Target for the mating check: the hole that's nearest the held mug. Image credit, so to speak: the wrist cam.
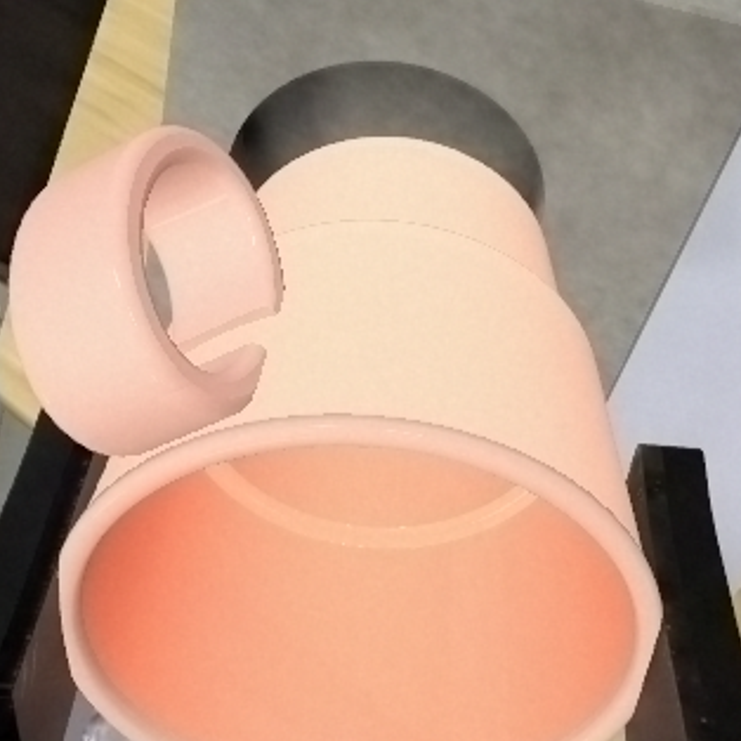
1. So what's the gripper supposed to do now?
Swing the held mug's back end 5° away from the camera, pivoting on its leading end. Shift the held mug 2.3 mm left. Then slide it straight in.
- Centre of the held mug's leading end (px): (390, 268)
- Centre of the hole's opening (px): (384, 199)
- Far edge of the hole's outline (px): (370, 315)
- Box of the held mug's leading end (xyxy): [234, 131, 547, 385]
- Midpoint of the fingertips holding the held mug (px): (373, 445)
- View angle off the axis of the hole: 38°
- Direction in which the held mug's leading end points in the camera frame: [0.03, -0.57, 0.82]
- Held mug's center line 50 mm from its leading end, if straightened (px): (357, 549)
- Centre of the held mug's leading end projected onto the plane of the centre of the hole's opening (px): (398, 200)
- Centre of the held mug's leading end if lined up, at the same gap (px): (375, 267)
